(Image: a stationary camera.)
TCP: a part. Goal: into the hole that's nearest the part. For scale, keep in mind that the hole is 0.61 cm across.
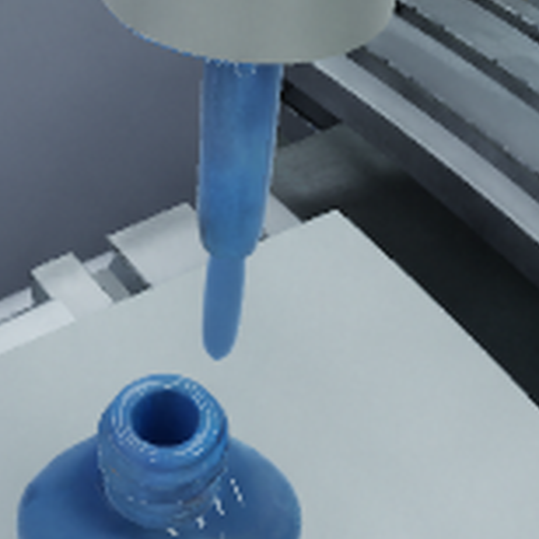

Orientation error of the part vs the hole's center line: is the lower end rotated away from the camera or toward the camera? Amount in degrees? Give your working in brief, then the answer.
If it were straight, the part would be seen about 40° from end-on
It's seen about 37° from end-on
Its tail end leans 40 - 37 = 3° toward the camera, so its lower end points away from the camera
Final answer: Away, 3 degrees

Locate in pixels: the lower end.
(217, 353)

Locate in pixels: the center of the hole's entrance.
(164, 417)

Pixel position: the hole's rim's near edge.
(162, 445)

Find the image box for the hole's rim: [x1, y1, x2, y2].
[131, 390, 198, 445]

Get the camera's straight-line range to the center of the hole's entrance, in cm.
8.4 cm

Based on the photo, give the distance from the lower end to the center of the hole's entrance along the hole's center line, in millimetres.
10.2 mm

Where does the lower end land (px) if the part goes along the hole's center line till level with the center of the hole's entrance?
(209, 424)

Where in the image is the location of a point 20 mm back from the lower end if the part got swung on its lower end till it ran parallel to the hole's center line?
(232, 163)

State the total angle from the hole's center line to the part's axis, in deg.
2 degrees
